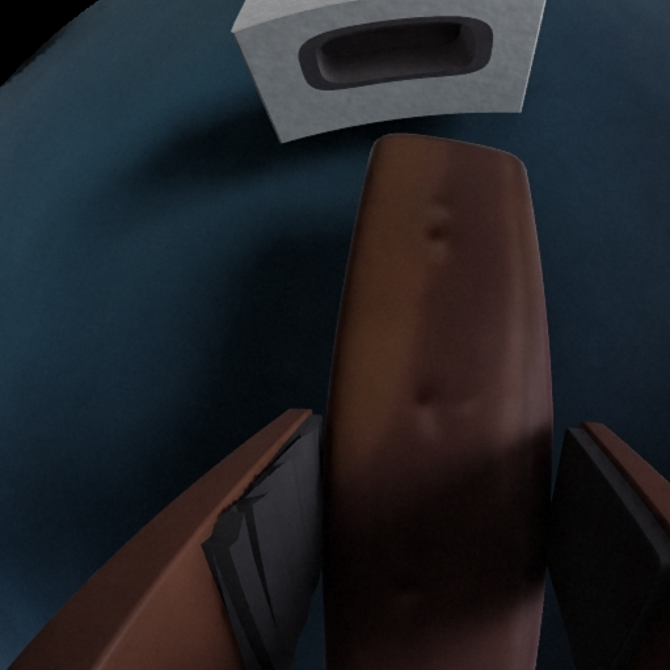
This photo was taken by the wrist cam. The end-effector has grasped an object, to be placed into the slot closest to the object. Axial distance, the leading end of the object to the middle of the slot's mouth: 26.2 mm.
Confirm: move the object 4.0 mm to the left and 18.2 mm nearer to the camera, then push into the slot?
No. Swing the object's back end 11 degrees to the right, pivoting on its leading end. Roll it 11 degrees anticlockwise, as seen from its back end. Then make that move, and push it straight in.
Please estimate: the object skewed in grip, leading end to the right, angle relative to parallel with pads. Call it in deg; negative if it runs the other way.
0
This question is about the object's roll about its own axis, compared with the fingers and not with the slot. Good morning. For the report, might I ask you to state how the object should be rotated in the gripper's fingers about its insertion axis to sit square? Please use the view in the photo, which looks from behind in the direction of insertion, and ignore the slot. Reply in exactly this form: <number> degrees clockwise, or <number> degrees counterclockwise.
12 degrees counterclockwise
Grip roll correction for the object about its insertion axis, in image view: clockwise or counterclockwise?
counterclockwise
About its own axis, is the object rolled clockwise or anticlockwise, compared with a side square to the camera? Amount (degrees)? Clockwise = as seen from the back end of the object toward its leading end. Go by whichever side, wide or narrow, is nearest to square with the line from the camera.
13 degrees clockwise
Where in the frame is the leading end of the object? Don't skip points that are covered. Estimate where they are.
(448,153)
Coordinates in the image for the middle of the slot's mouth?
(397,51)
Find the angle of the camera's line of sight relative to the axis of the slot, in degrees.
27
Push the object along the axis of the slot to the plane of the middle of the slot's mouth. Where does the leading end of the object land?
(429,97)
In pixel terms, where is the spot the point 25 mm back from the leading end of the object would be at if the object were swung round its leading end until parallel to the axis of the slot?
(471,230)
